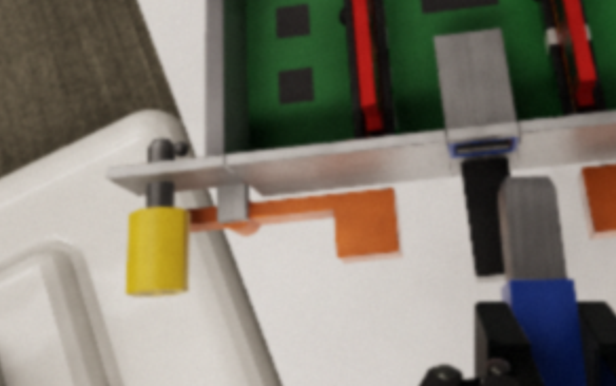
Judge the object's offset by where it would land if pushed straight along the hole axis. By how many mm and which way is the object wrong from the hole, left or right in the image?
8.4 mm right

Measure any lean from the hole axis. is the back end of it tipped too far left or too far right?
left
